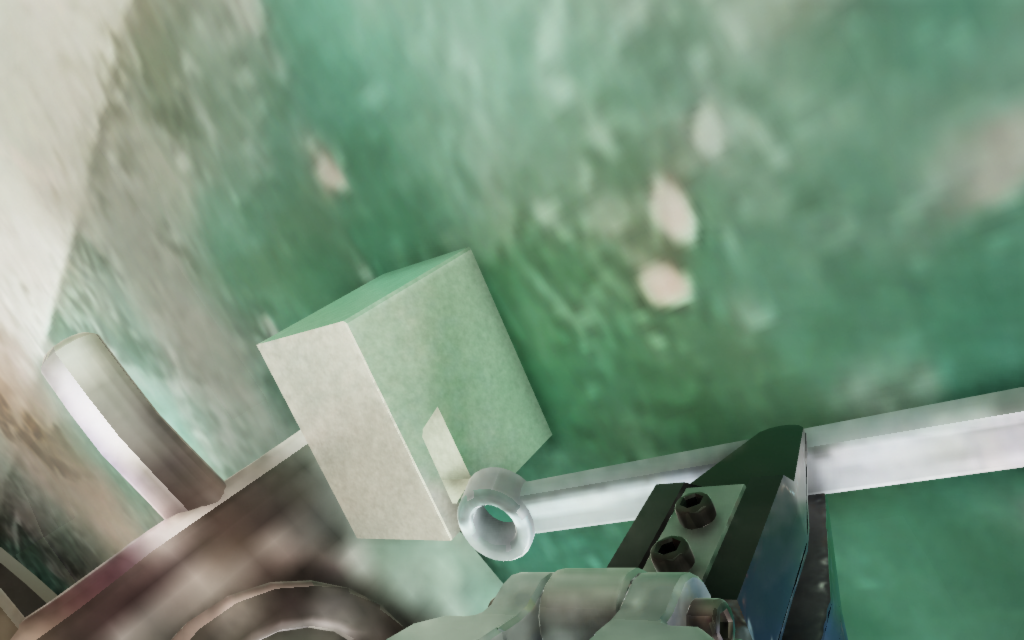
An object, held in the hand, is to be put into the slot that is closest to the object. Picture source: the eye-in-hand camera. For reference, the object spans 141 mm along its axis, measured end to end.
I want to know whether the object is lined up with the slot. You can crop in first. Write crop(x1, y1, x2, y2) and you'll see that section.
crop(330, 220, 750, 640)
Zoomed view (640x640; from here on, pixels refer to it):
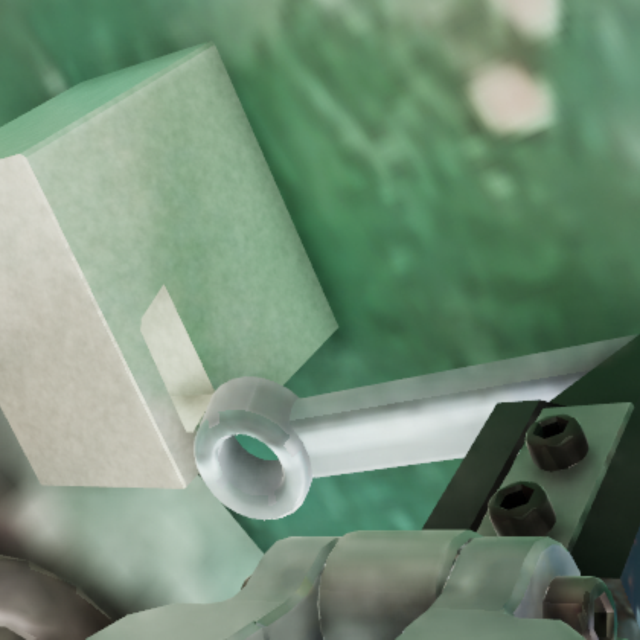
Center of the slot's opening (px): (176, 359)
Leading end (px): (204, 460)
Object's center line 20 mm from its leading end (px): (320, 442)
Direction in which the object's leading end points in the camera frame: [-0.85, 0.25, 0.47]
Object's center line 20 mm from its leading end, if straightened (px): (306, 460)
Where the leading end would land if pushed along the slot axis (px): (194, 460)
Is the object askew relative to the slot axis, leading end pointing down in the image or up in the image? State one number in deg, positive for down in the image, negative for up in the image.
7
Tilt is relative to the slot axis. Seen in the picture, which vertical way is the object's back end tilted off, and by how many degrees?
Up, 7°
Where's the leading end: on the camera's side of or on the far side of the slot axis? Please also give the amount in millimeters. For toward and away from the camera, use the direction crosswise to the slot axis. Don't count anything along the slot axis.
3.5 mm to the far side
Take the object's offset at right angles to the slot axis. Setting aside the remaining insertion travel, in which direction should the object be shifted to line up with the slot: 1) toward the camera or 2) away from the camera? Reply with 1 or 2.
1
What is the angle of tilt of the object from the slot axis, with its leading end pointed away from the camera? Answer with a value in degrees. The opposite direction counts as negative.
-11
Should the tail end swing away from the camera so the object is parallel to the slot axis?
No
